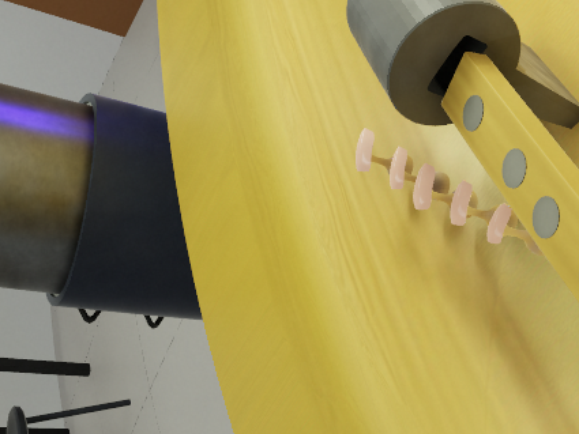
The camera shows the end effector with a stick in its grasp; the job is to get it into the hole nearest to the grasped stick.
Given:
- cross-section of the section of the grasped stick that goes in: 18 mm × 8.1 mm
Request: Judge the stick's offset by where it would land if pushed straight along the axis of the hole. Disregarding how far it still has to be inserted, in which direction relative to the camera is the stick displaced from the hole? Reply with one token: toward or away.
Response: away

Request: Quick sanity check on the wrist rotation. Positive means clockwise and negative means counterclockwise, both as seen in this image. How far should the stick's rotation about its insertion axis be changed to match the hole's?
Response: 13°

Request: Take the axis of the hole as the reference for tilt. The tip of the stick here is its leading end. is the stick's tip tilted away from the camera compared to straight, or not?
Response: yes

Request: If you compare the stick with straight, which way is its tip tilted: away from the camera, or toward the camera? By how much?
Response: Away from the camera, 2 degrees

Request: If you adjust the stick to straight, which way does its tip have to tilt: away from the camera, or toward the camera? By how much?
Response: Toward the camera, 2 degrees
